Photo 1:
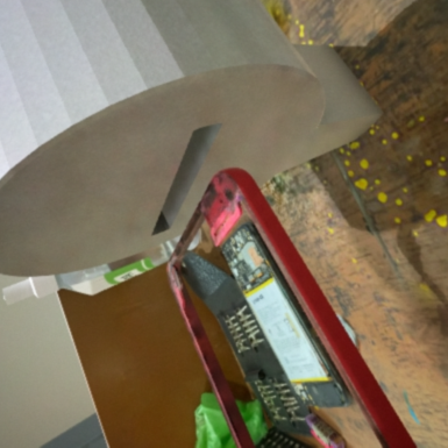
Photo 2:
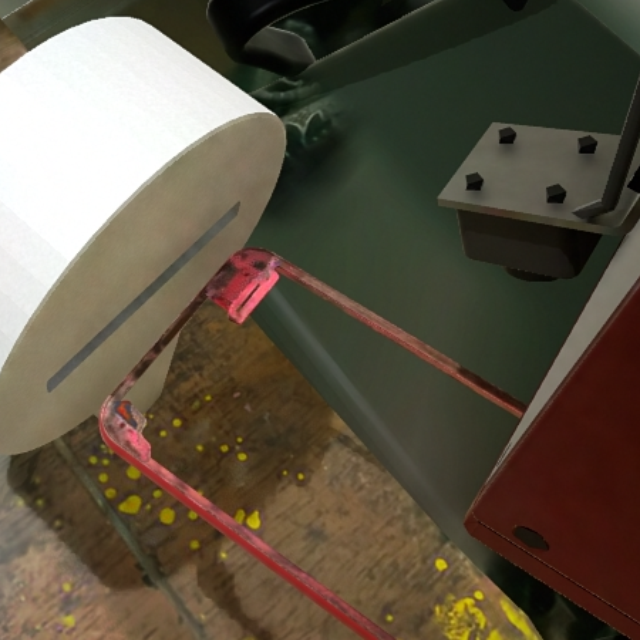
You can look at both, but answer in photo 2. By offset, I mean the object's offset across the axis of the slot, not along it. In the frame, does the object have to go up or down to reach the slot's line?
It has to go up in the frame.

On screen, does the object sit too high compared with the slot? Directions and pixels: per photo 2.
No

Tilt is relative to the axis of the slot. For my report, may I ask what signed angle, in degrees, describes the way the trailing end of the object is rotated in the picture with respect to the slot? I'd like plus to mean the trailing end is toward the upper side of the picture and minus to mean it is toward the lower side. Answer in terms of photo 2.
+7°

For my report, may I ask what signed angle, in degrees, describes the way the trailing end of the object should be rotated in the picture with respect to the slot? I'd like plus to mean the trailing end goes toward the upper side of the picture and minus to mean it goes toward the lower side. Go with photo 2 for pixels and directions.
-7°
